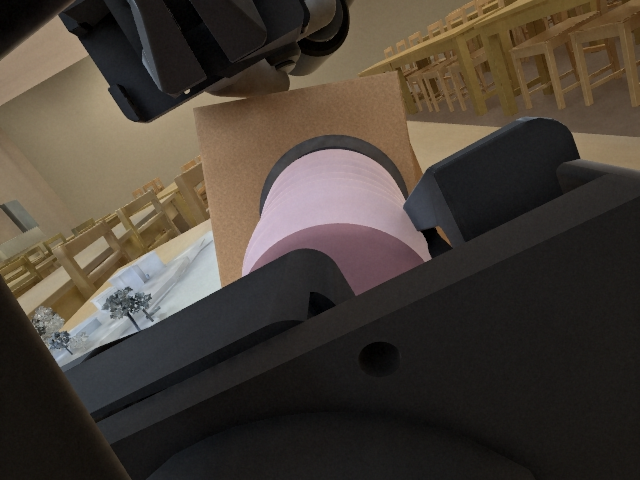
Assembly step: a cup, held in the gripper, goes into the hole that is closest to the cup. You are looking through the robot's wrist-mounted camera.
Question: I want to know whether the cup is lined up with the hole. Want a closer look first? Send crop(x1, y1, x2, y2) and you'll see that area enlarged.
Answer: crop(150, 20, 450, 320)
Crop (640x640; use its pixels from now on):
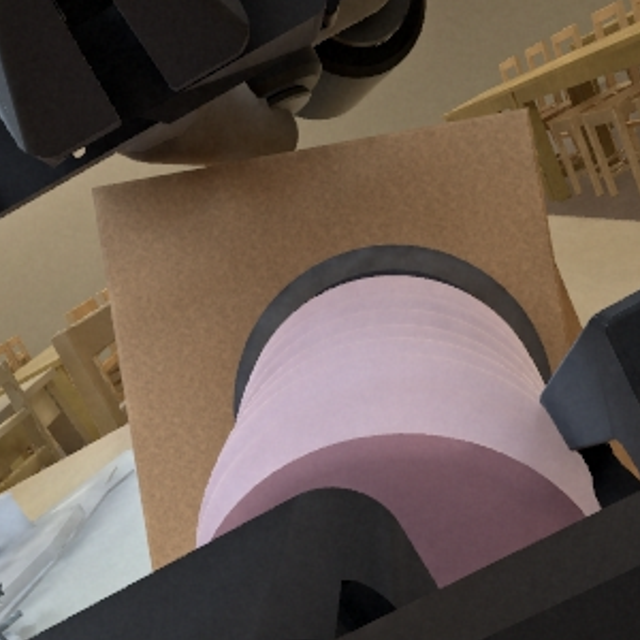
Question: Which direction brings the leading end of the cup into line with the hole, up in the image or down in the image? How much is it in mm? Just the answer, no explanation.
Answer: Up, 8.4 mm
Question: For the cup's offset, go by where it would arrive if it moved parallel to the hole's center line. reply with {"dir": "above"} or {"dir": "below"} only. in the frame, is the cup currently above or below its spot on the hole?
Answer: {"dir": "below"}
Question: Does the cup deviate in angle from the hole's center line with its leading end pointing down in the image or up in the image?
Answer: Up
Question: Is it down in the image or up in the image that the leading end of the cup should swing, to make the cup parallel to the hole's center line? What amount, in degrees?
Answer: Down, 22 deg
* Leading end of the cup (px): (393,426)
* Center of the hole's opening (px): (392,403)
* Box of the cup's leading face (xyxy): [245, 274, 543, 559]
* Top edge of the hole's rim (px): (392,269)
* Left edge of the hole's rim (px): (258,404)
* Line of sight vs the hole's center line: 6 deg
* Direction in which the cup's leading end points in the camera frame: [0.04, -0.36, 0.93]
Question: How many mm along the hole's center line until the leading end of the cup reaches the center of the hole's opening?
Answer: Hard to tell when looking along the axis: roughly 14 to 38 mm. A look from the side would settle it.
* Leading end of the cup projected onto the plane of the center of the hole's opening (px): (393,432)
